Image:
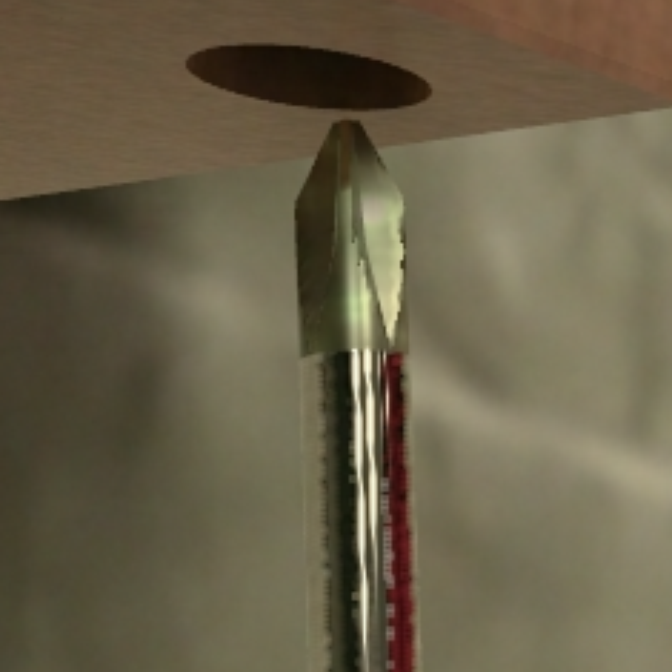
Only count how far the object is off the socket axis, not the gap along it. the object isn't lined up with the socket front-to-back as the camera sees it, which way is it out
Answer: back, away from the camera

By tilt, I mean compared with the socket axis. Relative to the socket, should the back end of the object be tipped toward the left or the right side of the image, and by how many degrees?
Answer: Toward the left side, 8 degrees

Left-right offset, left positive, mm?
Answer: -1.7 mm

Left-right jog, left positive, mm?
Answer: 1.7 mm

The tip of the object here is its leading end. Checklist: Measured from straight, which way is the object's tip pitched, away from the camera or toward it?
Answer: The tip is pitched 4° away from the camera.

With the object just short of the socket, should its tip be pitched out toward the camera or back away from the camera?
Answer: Out toward the camera

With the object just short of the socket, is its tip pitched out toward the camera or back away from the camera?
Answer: Back away from the camera
